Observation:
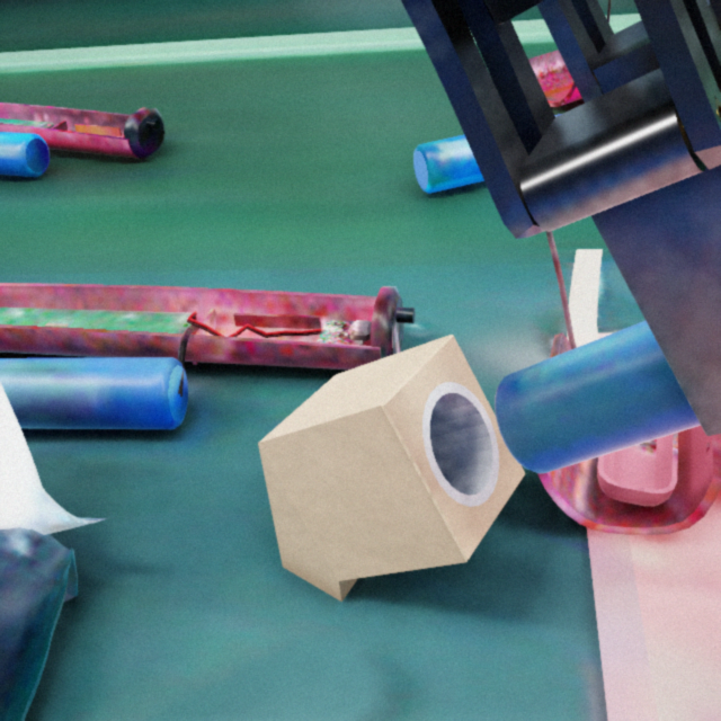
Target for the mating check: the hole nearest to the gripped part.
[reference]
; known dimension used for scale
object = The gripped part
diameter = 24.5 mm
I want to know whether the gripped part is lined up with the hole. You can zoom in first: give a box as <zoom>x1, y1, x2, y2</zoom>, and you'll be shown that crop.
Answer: <zoom>321, 280, 721, 680</zoom>
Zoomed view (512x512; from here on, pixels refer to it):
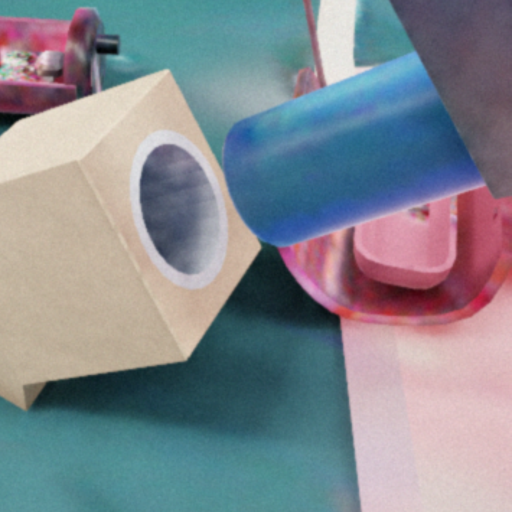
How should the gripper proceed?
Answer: Tilt the gripped part's rear end 5° toward the bottom of the picture and 3° nearer to the camera, pivoting on its leading end. Shift the gripped part 0.7 mm toward the bottom of the picture and 2.4 mm nearer to the camera. Then slide it straight in.
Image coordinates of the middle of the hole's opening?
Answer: (181, 208)
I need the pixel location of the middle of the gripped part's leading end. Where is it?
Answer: (254, 185)
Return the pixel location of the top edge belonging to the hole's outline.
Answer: (164, 143)
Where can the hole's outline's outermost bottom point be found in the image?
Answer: (198, 273)
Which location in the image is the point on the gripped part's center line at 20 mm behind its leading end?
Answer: (350, 152)
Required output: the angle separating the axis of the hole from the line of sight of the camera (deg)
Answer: 56°
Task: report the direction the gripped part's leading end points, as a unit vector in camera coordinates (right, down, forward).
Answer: [-0.74, 0.34, 0.58]
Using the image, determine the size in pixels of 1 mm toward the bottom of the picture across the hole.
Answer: 5.2
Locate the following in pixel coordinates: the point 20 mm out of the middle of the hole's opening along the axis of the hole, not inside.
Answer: (269, 186)
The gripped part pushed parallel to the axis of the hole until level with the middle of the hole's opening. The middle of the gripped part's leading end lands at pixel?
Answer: (186, 203)
